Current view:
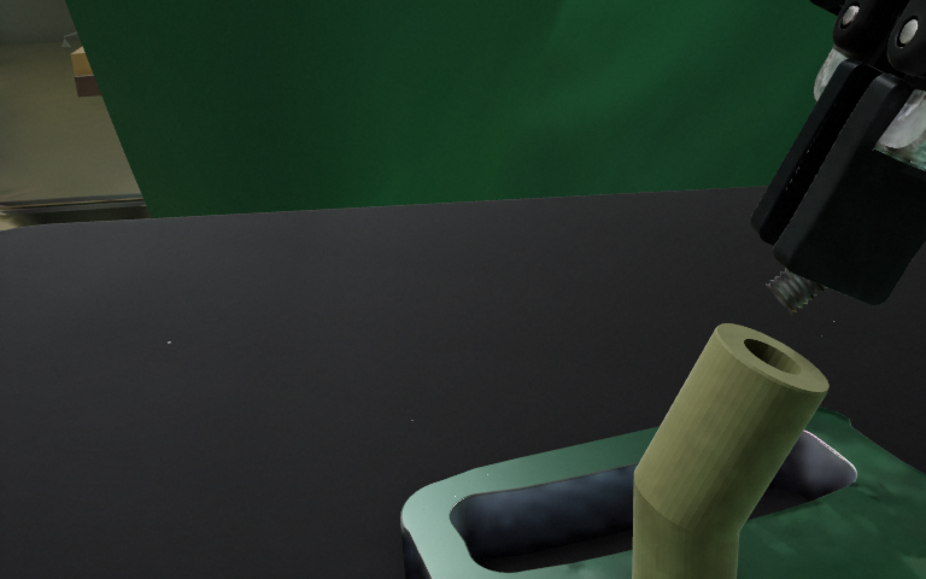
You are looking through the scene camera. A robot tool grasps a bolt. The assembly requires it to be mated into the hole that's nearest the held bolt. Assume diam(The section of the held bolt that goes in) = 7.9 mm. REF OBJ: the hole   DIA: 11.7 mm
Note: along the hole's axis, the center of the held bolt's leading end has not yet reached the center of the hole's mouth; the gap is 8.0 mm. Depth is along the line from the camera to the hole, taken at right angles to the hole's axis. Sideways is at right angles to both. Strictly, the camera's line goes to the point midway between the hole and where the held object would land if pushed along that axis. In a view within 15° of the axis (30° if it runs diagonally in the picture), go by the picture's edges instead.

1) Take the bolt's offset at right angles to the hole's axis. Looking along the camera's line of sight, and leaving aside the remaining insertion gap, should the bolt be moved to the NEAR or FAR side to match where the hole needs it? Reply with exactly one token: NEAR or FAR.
NEAR
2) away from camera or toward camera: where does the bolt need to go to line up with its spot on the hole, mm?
toward camera, 8.2 mm
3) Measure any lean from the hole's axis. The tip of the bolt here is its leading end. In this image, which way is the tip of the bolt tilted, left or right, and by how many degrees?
Left, 21.4 degrees
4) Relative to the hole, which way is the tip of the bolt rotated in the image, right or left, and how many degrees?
Left, 21.4 degrees
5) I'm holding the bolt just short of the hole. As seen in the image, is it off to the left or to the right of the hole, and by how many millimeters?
To the left, 4.3 mm
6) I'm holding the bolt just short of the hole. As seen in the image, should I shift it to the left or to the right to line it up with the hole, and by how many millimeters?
To the right, 4.3 mm
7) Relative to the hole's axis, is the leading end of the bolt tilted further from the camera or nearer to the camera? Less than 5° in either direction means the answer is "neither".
nearer
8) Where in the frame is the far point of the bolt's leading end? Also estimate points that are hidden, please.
(777, 298)
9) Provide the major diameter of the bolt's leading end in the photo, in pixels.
42
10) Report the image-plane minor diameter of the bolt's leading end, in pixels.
1
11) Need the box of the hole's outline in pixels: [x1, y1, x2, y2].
[743, 338, 801, 374]
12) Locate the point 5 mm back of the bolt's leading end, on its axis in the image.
(799, 283)
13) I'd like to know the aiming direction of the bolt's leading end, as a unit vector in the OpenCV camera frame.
[-0.74, 0.63, 0.23]
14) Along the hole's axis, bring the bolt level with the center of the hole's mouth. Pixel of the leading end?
(758, 334)
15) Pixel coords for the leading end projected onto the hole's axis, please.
(794, 320)
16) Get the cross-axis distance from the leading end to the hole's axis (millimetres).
9.3
